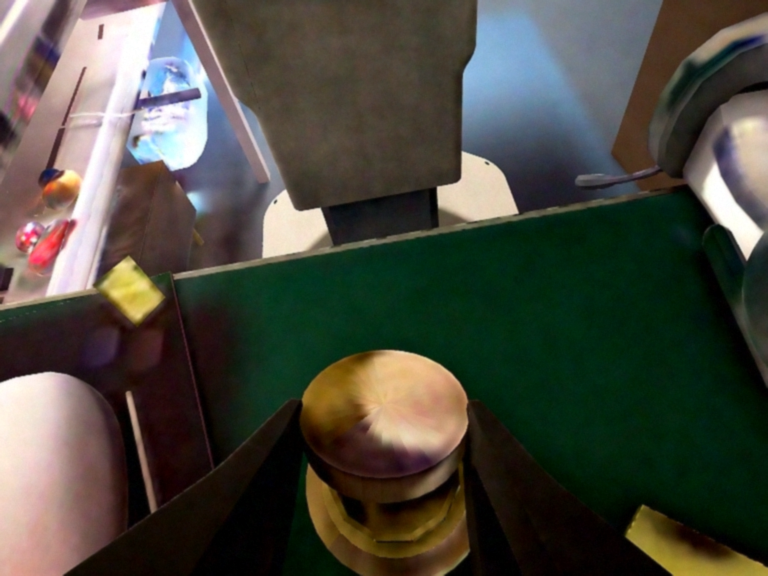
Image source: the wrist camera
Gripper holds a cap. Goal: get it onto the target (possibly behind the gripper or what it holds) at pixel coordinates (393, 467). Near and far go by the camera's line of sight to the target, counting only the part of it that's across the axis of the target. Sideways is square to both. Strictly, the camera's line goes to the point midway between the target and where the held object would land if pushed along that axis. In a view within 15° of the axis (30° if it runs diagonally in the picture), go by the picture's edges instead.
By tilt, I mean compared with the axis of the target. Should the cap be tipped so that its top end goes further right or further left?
left
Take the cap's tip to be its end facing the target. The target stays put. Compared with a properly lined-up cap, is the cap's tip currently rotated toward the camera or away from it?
The tip is rotated 21° toward the camera.
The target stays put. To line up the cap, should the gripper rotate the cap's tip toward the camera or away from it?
Rotate the tip 21° away from the camera.
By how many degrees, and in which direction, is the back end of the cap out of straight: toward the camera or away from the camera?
21°, away from the camera
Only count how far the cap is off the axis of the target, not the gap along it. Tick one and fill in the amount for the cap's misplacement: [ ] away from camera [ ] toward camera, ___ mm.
Away from camera, 7 mm
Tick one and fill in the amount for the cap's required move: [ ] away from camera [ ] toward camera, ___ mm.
Toward camera, 7 mm
